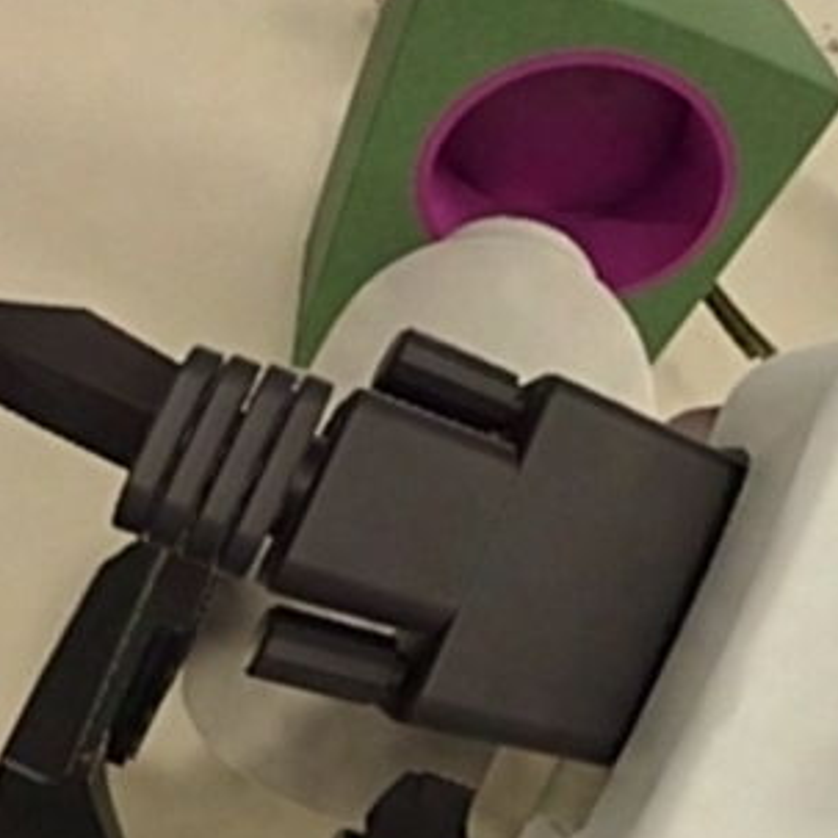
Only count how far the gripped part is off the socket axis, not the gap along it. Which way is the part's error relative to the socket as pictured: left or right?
Left
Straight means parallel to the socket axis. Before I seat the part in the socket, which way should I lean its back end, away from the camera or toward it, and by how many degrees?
Away from the camera, by 11 degrees.
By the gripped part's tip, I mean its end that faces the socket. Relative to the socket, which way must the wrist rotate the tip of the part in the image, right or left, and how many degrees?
Left, 11 degrees
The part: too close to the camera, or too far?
Too far
